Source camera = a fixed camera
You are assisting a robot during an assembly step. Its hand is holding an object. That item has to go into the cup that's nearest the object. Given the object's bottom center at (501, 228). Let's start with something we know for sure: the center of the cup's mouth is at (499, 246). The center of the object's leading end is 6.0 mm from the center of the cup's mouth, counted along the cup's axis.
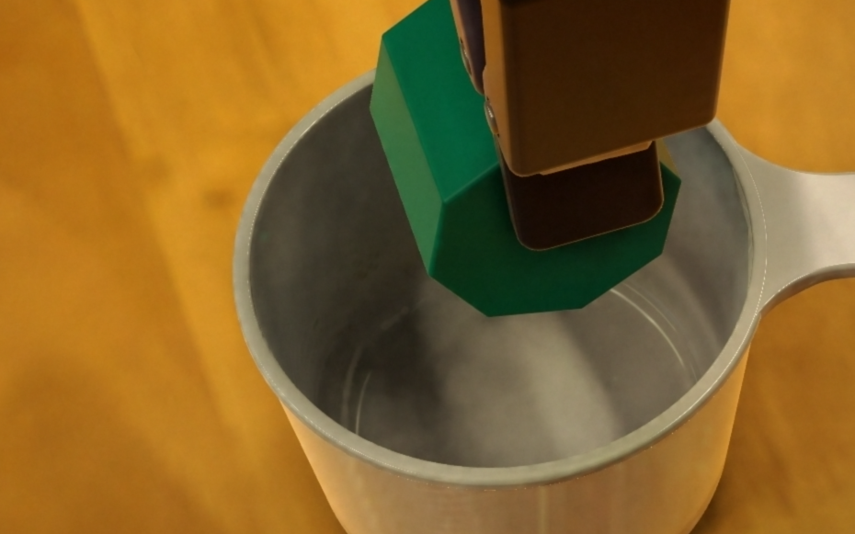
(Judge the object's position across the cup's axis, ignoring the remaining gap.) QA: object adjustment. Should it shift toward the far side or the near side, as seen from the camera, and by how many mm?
Far side, 0.9 mm
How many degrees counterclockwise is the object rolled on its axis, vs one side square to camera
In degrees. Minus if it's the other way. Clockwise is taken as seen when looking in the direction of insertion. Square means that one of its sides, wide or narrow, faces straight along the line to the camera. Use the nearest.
26
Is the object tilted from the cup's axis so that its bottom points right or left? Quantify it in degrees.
Left, 15 deg
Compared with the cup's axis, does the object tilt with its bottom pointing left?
Yes
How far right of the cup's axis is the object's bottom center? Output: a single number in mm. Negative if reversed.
0.7
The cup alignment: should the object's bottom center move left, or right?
Left
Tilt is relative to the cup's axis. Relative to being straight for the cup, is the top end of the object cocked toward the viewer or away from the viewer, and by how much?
Away from the viewer, 10°
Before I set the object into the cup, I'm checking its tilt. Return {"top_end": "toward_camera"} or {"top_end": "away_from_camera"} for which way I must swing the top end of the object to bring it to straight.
{"top_end": "toward_camera"}
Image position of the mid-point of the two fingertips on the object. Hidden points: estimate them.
(557, 130)
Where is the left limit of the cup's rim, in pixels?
(249, 275)
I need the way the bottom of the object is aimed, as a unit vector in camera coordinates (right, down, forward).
[-0.15, 0.68, 0.71]
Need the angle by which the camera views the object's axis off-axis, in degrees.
46 deg
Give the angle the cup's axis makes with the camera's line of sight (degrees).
34 deg
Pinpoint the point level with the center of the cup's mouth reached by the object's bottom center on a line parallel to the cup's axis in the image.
(504, 249)
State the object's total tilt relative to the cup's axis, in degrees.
18 deg
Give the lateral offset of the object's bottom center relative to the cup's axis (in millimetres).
1.1 mm
